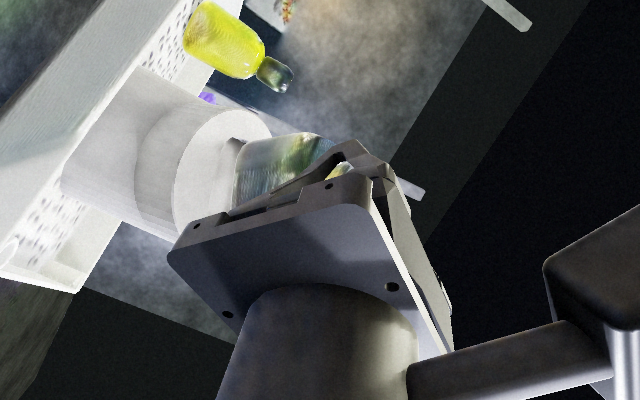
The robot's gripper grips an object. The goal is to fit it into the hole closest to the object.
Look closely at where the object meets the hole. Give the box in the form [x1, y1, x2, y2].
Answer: [150, 100, 340, 290]
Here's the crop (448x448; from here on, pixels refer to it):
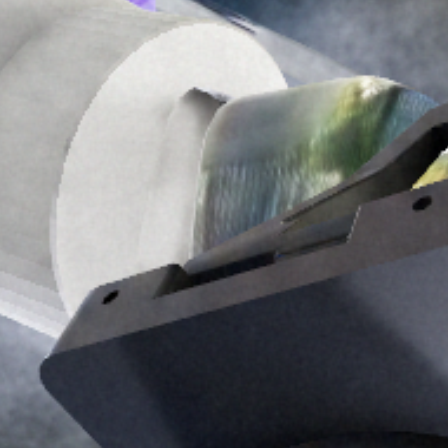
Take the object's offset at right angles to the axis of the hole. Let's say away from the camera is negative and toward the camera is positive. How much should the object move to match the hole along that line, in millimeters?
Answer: +4.7 mm
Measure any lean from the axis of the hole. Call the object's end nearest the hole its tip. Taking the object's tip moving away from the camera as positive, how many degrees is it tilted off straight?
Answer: 21°
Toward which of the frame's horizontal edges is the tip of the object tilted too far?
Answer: Toward the bottom edge
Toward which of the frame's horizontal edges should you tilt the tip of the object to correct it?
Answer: Toward the top edge
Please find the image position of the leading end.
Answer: (247, 211)
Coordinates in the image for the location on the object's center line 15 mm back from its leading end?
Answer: (277, 211)
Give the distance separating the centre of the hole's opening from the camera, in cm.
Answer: 26.1 cm
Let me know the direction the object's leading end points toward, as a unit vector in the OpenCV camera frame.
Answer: [-0.68, -0.02, 0.73]
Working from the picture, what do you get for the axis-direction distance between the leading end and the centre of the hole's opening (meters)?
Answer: 0.0149 m
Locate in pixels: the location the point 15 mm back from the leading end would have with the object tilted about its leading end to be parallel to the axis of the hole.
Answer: (289, 222)
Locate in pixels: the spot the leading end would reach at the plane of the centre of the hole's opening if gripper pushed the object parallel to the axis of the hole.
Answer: (208, 200)
